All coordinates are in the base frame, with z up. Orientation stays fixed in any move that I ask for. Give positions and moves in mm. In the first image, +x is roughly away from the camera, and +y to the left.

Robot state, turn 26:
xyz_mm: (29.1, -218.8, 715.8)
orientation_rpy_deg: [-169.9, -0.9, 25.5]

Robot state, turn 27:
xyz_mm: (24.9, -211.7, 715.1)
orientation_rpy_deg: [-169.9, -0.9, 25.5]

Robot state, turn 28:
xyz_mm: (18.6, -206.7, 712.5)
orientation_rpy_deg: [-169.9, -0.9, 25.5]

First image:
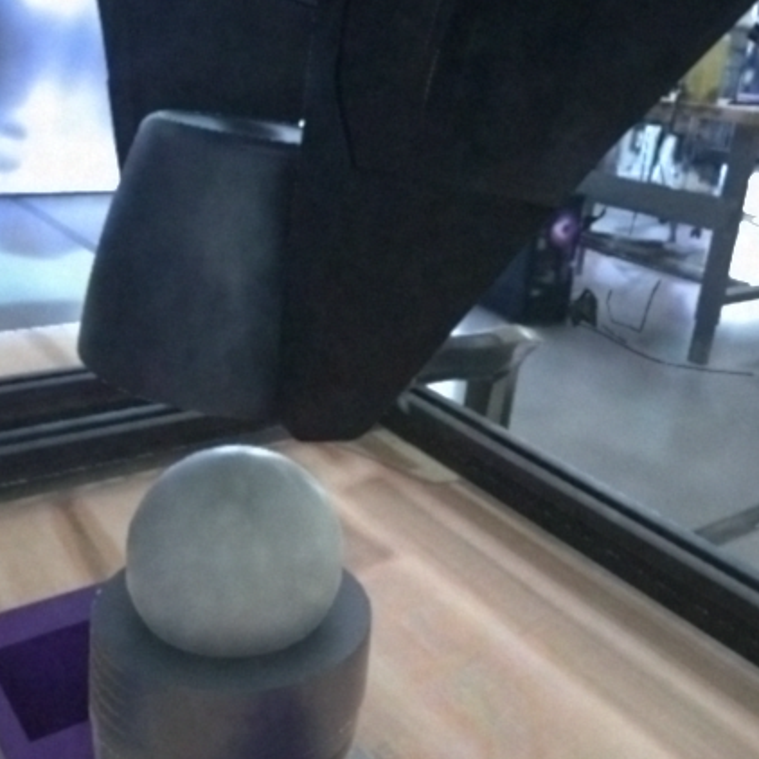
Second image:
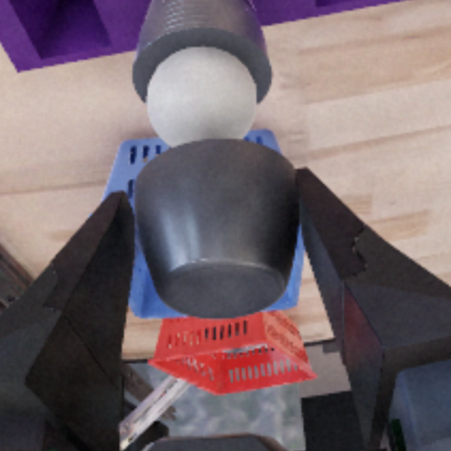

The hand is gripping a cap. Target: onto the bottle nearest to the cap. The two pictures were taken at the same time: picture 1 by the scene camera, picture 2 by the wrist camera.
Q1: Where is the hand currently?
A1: (18.6, -206.7, 712.5)
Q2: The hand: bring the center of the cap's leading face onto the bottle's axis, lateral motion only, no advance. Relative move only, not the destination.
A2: (2.9, 1.0, 0.0)
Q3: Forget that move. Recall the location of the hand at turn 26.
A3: (29.1, -218.8, 715.8)
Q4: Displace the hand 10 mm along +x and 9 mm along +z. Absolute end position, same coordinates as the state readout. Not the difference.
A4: (28.6, -206.7, 721.5)
